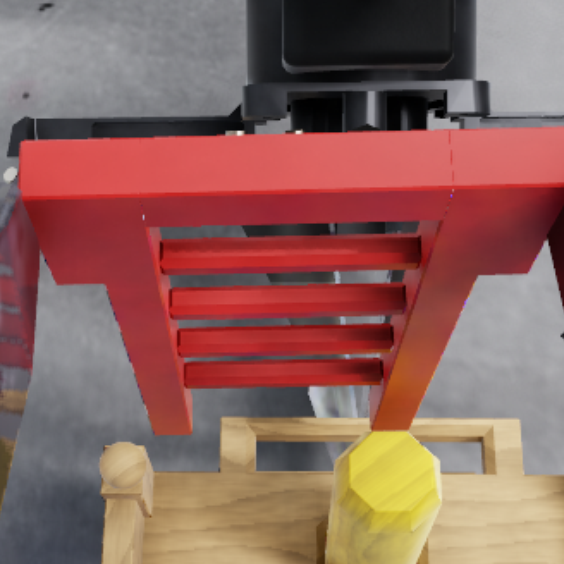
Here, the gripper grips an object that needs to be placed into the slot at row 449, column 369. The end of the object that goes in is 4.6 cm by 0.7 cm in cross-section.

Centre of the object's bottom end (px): [280, 421]
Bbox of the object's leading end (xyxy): [162, 406, 399, 436]
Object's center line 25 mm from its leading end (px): [282, 380]
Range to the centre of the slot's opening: 24.7 cm
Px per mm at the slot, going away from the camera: 4.6
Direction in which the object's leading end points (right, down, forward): [0.03, 0.33, 0.94]
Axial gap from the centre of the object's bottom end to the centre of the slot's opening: 27.4 mm
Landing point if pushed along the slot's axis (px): [281, 465]
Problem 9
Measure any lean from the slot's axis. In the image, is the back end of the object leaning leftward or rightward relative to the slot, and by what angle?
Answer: Rightward, 1.8°
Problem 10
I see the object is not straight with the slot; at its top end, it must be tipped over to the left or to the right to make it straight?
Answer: It must be tipped to the left.
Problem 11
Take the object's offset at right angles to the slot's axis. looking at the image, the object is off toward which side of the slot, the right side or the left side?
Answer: the left side
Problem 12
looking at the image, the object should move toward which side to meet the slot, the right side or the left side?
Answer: the right side
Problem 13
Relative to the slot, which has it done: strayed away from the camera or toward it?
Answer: toward
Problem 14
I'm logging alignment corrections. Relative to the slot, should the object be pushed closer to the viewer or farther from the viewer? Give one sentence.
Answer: It should be pushed farther from the viewer.
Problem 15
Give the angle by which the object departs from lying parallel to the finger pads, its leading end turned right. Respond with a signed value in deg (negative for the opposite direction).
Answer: -0.6
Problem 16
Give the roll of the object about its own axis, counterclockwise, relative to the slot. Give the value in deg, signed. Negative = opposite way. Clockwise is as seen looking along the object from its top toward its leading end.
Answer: 1.8
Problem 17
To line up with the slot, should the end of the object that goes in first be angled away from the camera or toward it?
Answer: toward
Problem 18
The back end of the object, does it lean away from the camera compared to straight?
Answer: No
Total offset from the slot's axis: 18.5 mm
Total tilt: 4.0°
